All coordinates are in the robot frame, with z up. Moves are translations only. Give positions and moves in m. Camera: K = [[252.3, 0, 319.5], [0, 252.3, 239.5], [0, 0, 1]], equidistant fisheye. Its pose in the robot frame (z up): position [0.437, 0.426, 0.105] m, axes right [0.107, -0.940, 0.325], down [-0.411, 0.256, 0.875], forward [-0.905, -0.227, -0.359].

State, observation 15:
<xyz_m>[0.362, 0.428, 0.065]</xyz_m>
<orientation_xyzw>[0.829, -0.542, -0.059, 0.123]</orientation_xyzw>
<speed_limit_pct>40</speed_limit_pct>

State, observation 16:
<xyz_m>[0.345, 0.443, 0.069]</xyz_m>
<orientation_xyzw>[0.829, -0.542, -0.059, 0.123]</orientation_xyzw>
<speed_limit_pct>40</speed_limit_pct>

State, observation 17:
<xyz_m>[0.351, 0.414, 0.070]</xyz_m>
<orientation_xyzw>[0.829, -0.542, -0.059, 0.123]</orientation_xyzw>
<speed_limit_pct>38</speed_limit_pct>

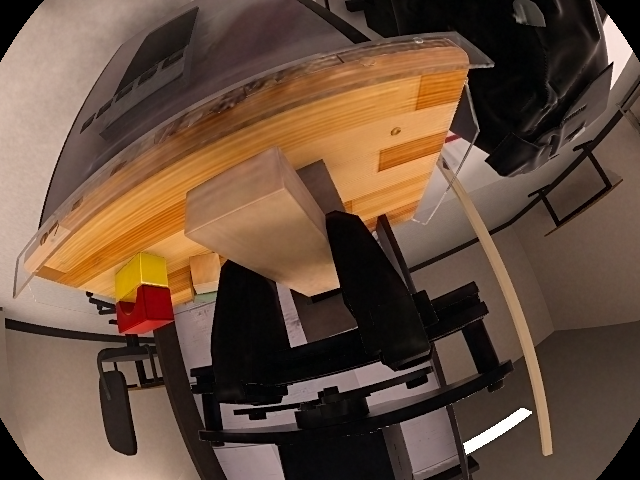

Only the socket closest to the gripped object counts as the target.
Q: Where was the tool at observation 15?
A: [0.362, 0.428, 0.065]
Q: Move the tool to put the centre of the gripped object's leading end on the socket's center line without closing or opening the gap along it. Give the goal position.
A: [0.350, 0.416, 0.072]
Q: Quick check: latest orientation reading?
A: [0.829, -0.542, -0.059, 0.123]
